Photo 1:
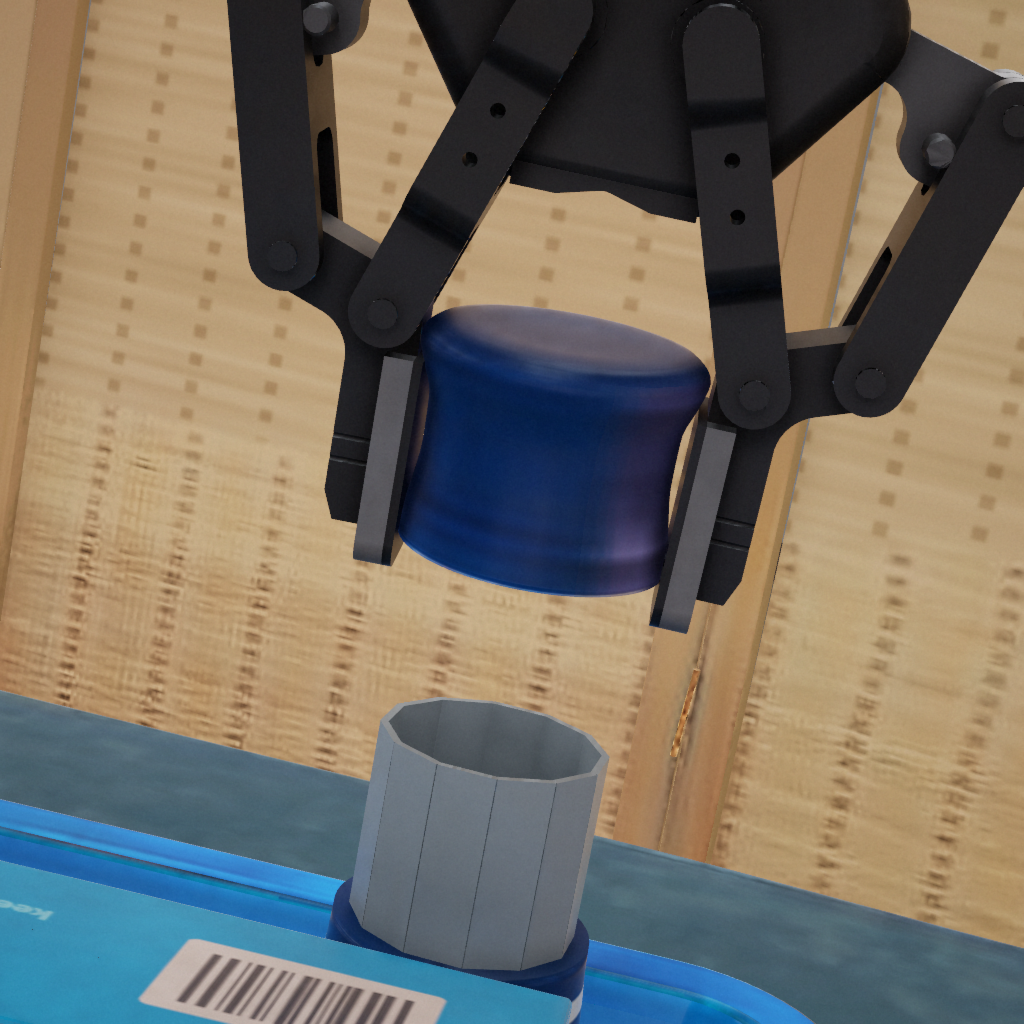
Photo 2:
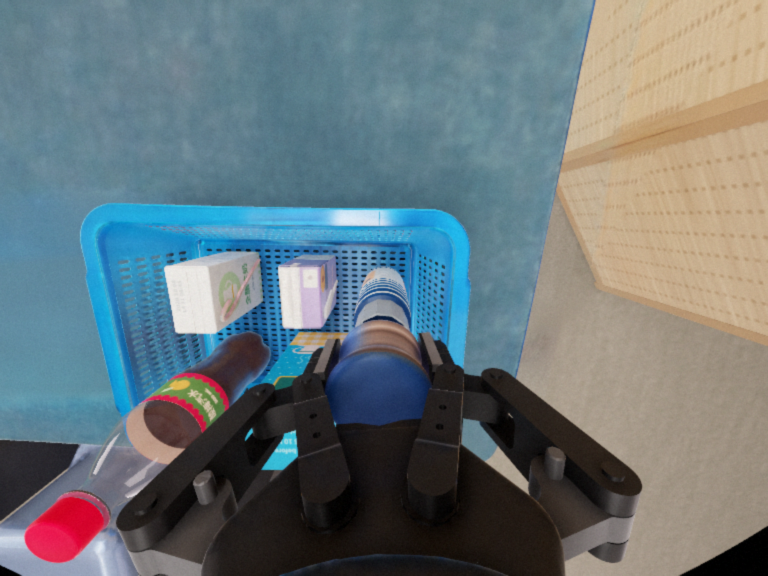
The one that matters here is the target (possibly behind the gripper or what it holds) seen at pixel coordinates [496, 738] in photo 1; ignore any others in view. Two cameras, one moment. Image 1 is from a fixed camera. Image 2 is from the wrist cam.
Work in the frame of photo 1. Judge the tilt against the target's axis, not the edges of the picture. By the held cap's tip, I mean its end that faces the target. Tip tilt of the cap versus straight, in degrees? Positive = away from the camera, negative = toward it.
+3.1°

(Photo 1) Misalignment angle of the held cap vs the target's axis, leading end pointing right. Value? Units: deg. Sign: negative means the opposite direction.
0.3

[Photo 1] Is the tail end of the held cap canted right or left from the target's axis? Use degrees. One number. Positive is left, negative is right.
0.3

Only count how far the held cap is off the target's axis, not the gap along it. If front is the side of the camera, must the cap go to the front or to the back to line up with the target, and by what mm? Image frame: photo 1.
To the front, 4.8 mm.

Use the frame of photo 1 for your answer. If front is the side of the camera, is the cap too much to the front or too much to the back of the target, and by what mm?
Too much to the back, 4.8 mm.
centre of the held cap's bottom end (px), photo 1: [531, 548]
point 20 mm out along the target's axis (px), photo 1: [516, 630]
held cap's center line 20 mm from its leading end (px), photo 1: [551, 439]
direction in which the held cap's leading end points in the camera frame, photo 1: [-0.17, 0.94, 0.28]
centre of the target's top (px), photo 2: [381, 340]
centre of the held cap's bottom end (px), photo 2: [380, 357]
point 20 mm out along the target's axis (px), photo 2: [381, 354]
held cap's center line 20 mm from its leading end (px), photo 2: [379, 378]
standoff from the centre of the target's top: 3.37 cm
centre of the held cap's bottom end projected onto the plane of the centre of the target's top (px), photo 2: [381, 334]
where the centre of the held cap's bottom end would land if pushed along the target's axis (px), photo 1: [497, 729]

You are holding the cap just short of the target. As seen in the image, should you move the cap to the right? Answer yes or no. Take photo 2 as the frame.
Yes
